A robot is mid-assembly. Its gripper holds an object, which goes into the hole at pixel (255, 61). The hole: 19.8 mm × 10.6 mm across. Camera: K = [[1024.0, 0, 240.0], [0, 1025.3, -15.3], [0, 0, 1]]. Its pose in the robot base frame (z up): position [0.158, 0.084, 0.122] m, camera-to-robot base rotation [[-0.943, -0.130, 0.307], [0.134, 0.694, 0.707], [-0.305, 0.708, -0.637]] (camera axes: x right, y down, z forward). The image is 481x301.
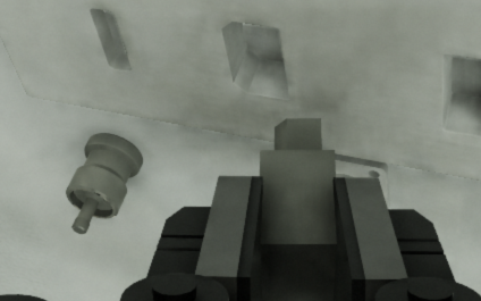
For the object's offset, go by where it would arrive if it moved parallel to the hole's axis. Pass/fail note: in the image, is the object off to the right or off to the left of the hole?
Off to the right

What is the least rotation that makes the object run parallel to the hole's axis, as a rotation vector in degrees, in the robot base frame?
[-7, 16, 0]
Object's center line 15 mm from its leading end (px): (298, 223)
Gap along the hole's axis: 13.1 mm
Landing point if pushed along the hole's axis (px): (318, 92)
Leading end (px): (298, 152)

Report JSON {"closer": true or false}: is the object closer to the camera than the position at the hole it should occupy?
{"closer": false}

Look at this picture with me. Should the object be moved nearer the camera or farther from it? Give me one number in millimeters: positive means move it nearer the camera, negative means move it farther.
+2.2 mm

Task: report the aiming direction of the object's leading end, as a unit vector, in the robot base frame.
[0.28, 0.11, -0.95]
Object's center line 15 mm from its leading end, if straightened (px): (273, 228)

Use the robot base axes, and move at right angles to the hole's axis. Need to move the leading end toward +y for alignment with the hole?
No

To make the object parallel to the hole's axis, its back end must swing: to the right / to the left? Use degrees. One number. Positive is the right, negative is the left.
-13

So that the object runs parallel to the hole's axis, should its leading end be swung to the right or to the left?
Right
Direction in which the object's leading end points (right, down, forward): [0.04, -0.63, 0.77]

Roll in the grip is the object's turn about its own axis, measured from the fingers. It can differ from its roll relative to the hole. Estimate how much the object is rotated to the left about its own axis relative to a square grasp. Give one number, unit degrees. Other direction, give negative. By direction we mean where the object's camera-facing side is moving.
1
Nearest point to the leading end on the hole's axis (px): (232, 120)

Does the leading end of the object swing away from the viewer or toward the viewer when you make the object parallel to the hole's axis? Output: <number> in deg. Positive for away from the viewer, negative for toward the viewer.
-12

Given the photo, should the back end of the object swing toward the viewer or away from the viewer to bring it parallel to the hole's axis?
Away
